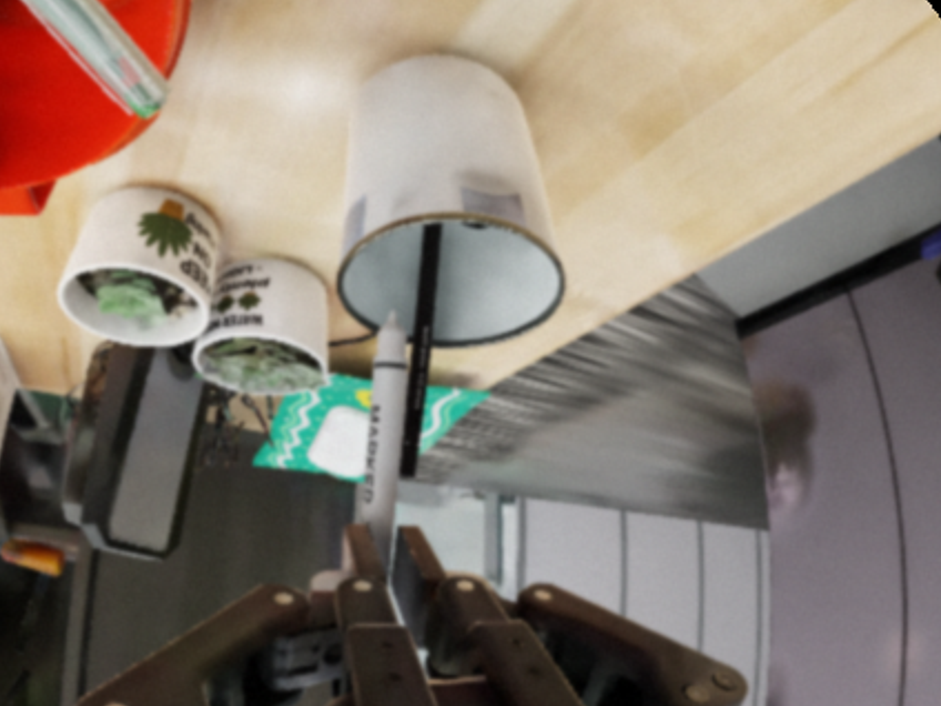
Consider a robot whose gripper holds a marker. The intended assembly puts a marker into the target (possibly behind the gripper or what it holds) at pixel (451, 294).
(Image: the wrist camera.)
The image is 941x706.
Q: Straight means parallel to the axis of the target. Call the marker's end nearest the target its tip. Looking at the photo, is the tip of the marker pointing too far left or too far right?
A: It's pointing too far right.
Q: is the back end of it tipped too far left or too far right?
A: left
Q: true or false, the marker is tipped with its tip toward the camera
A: true
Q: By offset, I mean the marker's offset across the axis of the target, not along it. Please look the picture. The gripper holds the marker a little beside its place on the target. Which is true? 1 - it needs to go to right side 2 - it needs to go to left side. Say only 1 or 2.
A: 1
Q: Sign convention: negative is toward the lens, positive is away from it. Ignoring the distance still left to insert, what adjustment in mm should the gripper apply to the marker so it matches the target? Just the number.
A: 5.1
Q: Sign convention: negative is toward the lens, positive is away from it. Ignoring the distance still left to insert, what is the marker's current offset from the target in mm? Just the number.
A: -5.1
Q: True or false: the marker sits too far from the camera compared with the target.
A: False
